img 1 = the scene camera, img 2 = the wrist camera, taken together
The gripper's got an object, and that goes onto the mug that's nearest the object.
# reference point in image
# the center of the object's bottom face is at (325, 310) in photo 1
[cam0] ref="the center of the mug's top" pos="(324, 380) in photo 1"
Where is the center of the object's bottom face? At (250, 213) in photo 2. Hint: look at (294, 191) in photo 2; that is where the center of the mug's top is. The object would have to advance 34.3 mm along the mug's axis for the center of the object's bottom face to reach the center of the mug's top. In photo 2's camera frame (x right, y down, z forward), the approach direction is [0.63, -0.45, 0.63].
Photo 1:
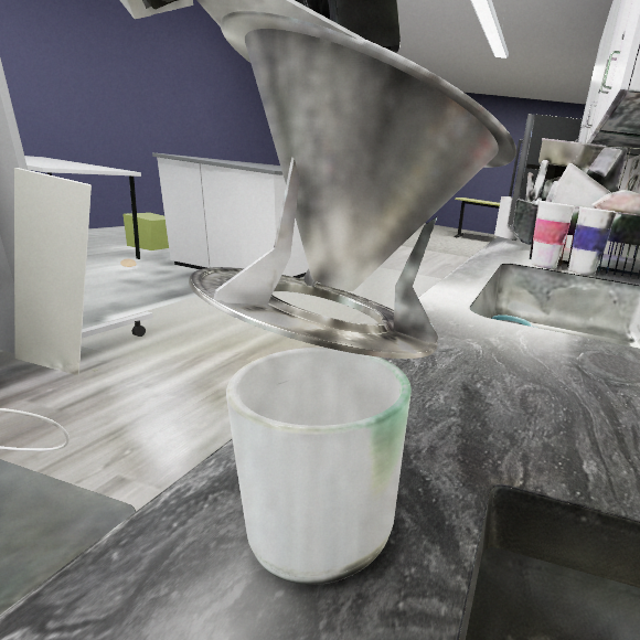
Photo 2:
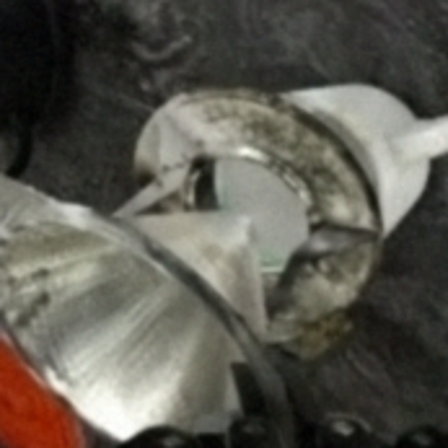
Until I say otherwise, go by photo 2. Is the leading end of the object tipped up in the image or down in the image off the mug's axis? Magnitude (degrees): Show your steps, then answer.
Leading end at (250, 213)
50 mm back along its center line: (180, 297)
If it were straight, that would be at (168, 262)
The difference has a component of 37.1 px down in the image
At about 3.25 px/mm, that's 37.1 / 3.25 = 11.4 mm
Its rear end leans asin(11.4 / 50) = 13° that way, so its leading end points up in the image
=> 13° up
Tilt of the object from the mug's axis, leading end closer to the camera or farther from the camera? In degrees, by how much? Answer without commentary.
6° closer
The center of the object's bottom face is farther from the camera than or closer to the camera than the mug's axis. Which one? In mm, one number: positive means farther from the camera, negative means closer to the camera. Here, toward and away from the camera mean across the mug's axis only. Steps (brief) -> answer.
Photo 2: leading end at (250, 213), mug at (294, 191)
Photo 1: leading end at (325, 310), mug at (324, 380)
Let g be the gap along the axis, d the offset away from photo 2's camera, and s the offset downward in photo 2
s ≈ -1.0 mm
In photo 2 it looks 18.2 mm out along the axis: 0.5 g + 0.86 d = 18.2
In photo 1 it looks 29.7 mm out along the axis: 0.88 g - 0.33 d + 0.33 s = 29.7
Solving: g = 34.5 mm, d = 1.1 mm
=> +1.1
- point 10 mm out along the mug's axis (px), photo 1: (324, 360)
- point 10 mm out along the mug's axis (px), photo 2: (283, 197)
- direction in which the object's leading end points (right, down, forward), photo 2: [0.56, -0.66, 0.51]
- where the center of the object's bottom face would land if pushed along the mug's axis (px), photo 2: (291, 190)
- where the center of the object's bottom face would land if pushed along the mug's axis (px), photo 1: (324, 381)
